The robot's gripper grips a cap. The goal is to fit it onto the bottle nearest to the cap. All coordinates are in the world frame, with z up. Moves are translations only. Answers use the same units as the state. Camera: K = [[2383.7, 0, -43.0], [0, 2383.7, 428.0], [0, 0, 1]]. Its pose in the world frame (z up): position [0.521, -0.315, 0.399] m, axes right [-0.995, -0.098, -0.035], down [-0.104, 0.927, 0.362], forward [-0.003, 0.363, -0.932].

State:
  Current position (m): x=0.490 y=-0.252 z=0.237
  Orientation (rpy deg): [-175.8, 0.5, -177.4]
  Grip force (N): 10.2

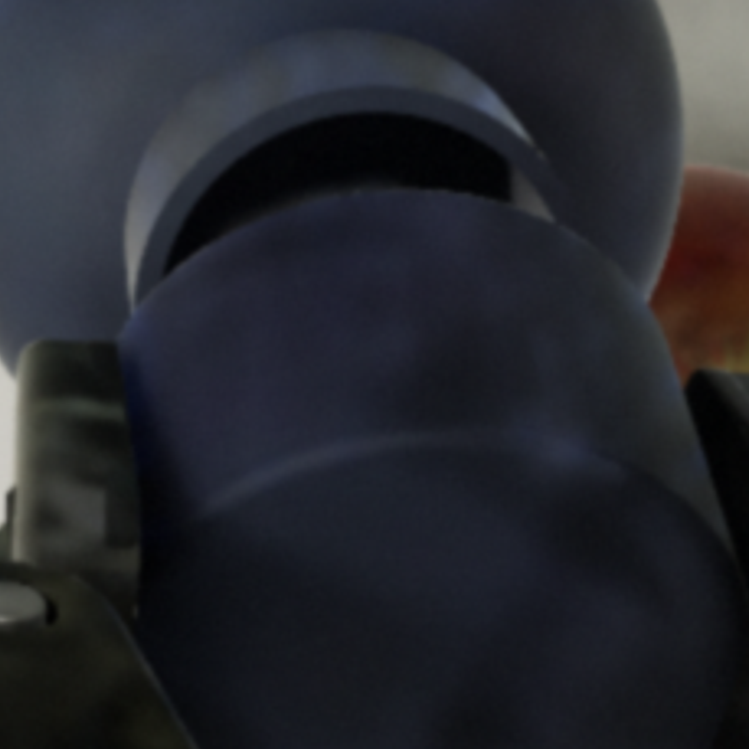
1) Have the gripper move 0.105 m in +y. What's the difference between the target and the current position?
x=0.000 y=0.105 z=0.000
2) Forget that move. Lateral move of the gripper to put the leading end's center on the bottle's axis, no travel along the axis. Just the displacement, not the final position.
x=0.000 y=-0.004 z=0.000
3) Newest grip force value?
10.2 N
